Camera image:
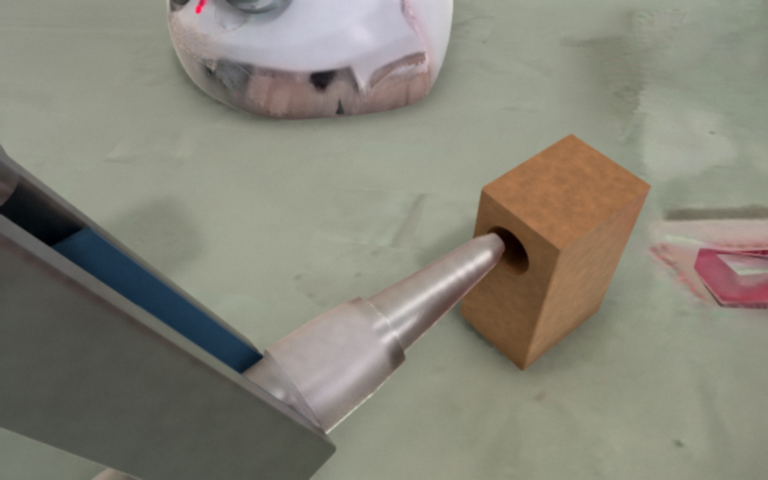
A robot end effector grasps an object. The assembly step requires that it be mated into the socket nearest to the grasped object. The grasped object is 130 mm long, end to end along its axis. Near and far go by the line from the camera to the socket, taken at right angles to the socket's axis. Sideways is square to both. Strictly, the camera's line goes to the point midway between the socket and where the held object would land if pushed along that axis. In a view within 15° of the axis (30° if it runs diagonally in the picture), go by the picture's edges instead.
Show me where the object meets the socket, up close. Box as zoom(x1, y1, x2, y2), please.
zoom(370, 180, 570, 380)
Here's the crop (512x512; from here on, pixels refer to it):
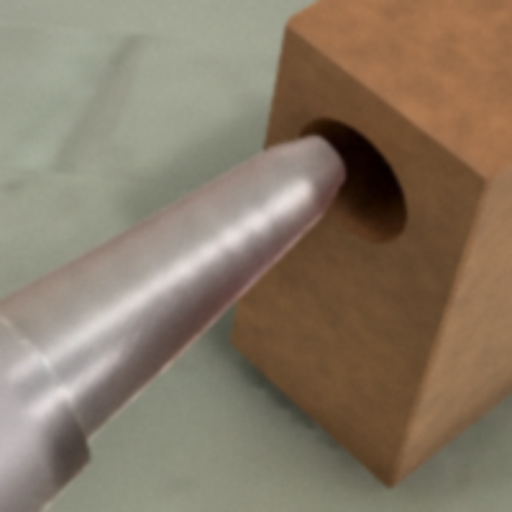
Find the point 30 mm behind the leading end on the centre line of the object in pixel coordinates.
(71, 343)
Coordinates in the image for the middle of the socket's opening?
(351, 181)
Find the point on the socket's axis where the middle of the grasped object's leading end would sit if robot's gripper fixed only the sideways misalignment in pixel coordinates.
(341, 187)
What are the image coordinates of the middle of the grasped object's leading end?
(326, 158)
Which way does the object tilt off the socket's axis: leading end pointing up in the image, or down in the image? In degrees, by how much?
up, 2°
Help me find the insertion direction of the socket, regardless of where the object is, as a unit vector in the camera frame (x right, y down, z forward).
[0.77, -0.46, 0.44]
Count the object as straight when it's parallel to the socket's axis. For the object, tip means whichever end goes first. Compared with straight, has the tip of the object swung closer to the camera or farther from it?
closer
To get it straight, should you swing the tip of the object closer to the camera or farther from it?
farther
